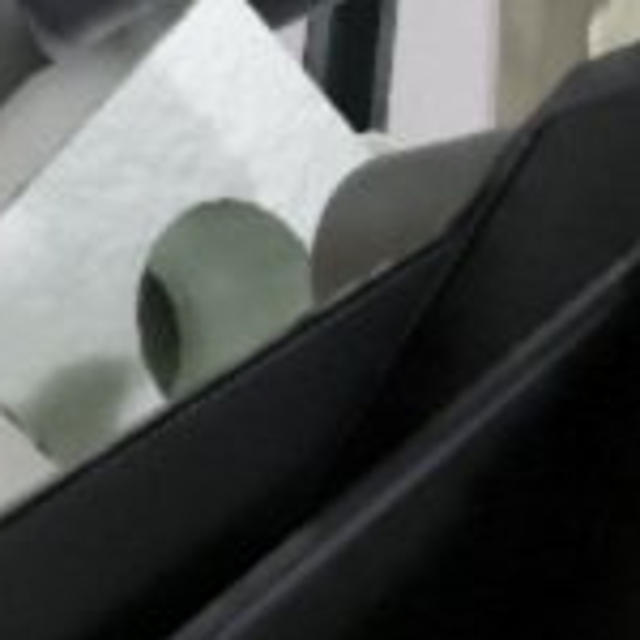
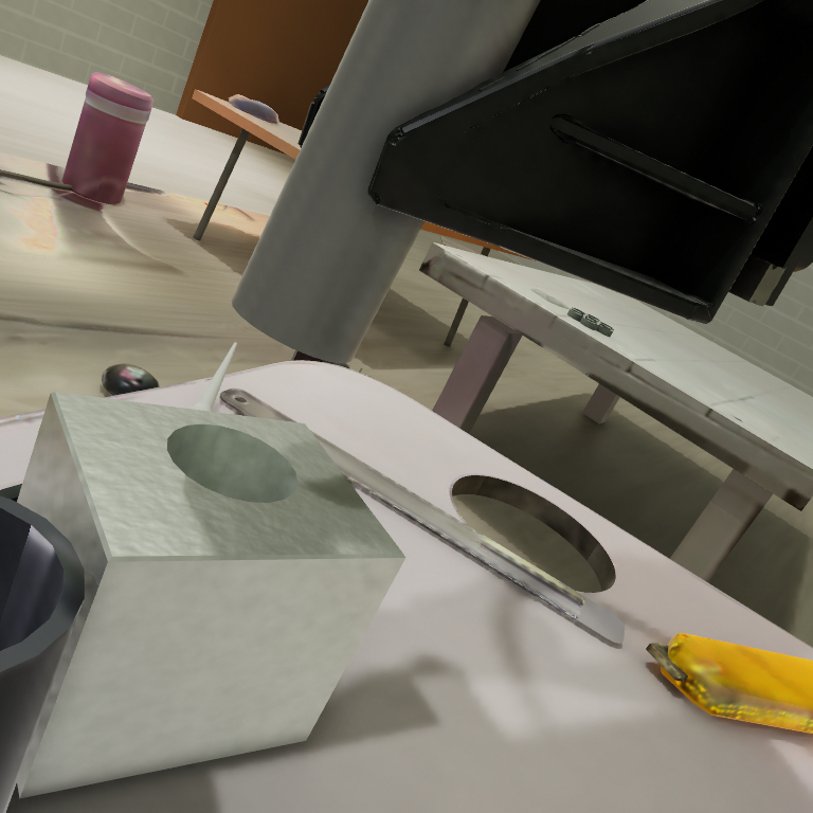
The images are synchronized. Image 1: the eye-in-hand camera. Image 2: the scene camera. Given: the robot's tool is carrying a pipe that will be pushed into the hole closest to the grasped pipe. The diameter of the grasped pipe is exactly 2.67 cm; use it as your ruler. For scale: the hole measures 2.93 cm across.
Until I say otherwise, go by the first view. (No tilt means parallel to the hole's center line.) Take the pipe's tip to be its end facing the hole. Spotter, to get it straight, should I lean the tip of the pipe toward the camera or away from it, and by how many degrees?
Toward the camera, 3°

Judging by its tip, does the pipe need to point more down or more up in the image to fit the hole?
down

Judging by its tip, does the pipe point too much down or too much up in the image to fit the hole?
up

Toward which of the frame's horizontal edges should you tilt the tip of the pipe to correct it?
Toward the bottom edge

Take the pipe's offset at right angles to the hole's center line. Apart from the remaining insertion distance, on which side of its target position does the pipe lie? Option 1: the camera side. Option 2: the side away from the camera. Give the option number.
1

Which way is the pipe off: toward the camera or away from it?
Toward the camera, 0.6 mm.
